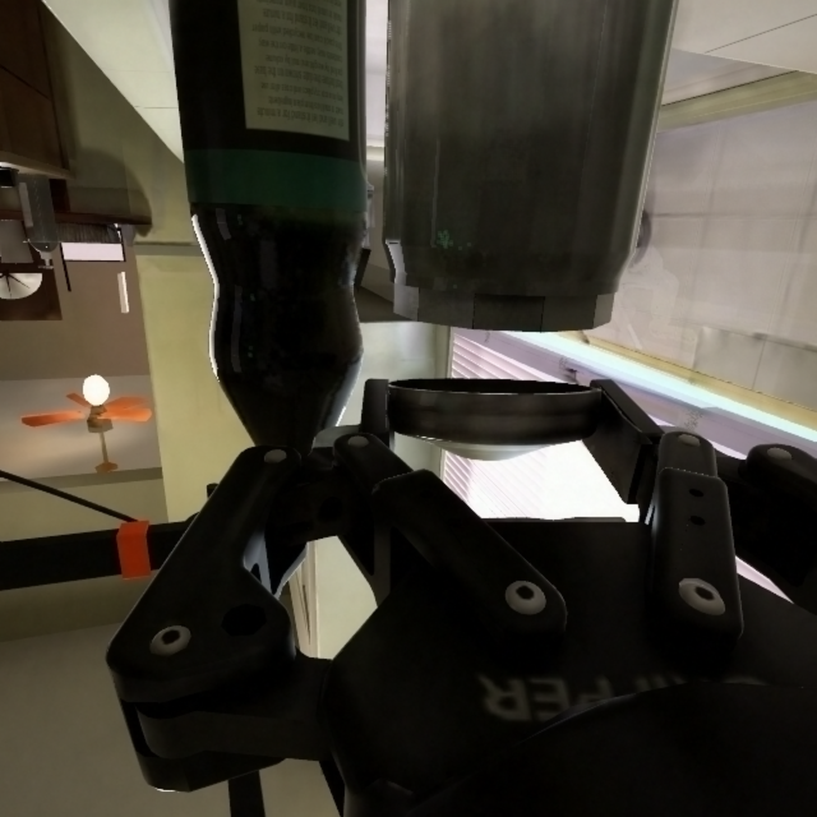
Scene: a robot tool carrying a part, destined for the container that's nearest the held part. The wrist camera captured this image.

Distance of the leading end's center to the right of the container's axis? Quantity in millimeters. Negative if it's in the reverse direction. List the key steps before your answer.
Leading end at (488, 384), container at (498, 314)
Gap along the axis ≈ 23.1 mm
Pushed straight on, it lands at (495, 311)
Its miss has a component of 3.4 px to the left
Scale that way ≈ 3.41 px/mm
Offset = 3.4 / 3.41 = 1.0 mm
Answer: -1.0

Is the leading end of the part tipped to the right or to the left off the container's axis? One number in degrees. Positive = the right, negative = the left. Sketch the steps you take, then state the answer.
Leading end at (488, 384)
20 mm back along its center line: (486, 447)
If it were straight, that would be at (482, 443)
The difference has a component of 3.6 px to the right
At about 3.12 px/mm, that's 3.6 / 3.12 = 1.2 mm
Its tail end leans asin(1.2 / 20) = 3° that way, so its leading end points to the left
Answer: -3

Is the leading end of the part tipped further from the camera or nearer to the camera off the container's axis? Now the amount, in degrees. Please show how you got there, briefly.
Leading end at (488, 384)
20 mm back along its center line: (486, 447)
If it were straight, that would be at (482, 443)
The difference has a component of 4.9 px nearer to the camera
At about 1.18 px/mm, that's 4.9 / 1.18 = 4.2 mm
Its tail end leans asin(4.2 / 20) = 12° that way, so its leading end points further from the camera
Answer: 12° further
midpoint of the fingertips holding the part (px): (483, 398)
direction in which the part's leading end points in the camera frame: [0.02, -0.99, -0.12]
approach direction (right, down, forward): [0.04, -0.94, -0.33]
